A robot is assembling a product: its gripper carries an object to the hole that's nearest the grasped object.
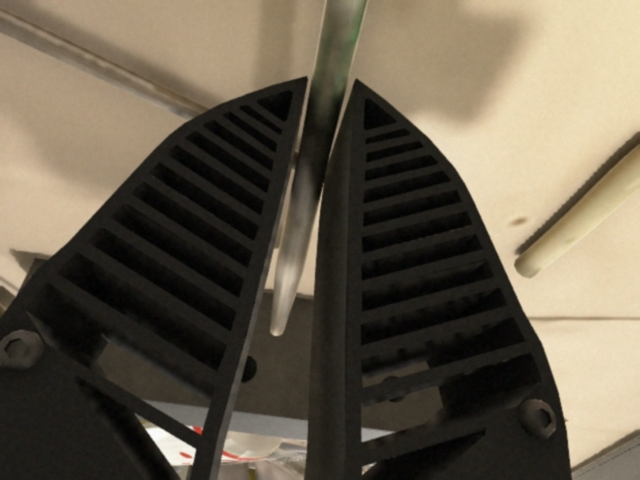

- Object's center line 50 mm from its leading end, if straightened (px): [298, 233]
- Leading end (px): [276, 329]

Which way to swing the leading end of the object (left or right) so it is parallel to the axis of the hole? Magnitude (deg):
0°
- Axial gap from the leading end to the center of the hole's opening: 28.9 mm

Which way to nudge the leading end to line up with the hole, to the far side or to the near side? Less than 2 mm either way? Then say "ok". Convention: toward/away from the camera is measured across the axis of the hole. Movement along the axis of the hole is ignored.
Near side
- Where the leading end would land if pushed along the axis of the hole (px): [269, 361]
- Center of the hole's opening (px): [243, 368]
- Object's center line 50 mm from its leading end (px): [297, 233]
